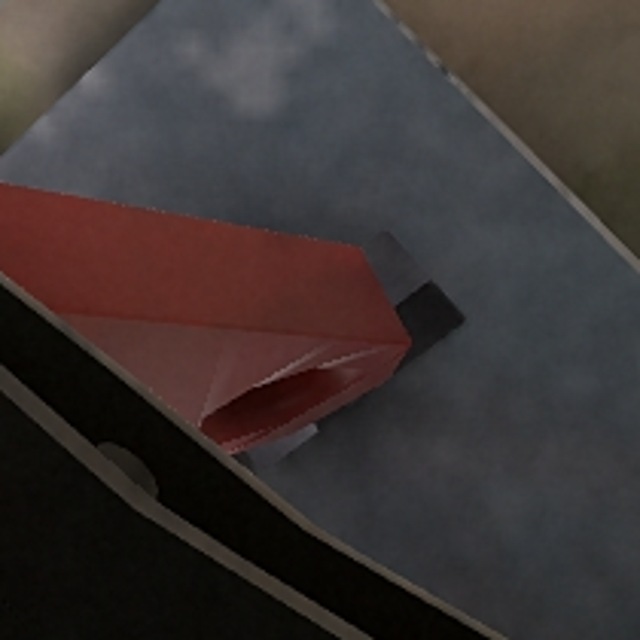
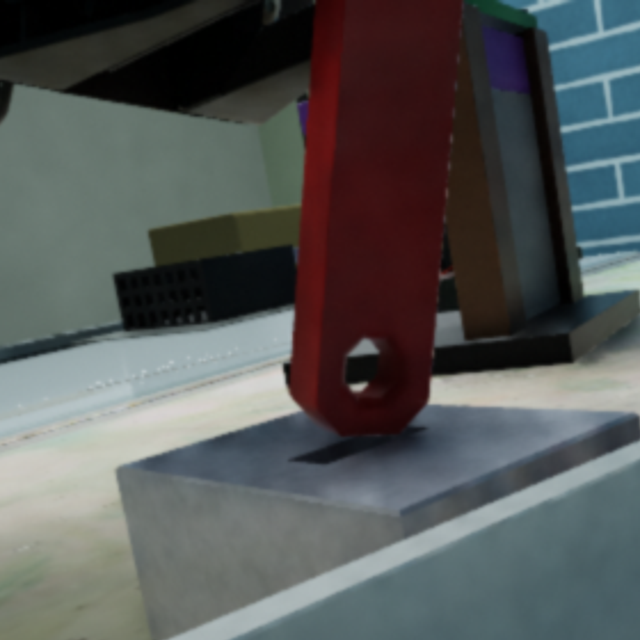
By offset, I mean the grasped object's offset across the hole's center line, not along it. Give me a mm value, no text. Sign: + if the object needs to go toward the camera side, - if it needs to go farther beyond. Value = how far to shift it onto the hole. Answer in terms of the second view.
1
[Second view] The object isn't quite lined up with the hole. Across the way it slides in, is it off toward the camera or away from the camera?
away
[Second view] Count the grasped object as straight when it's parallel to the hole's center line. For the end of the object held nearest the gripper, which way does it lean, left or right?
right
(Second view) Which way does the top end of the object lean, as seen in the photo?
Right
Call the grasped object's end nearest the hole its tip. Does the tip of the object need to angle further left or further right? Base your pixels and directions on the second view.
Further right
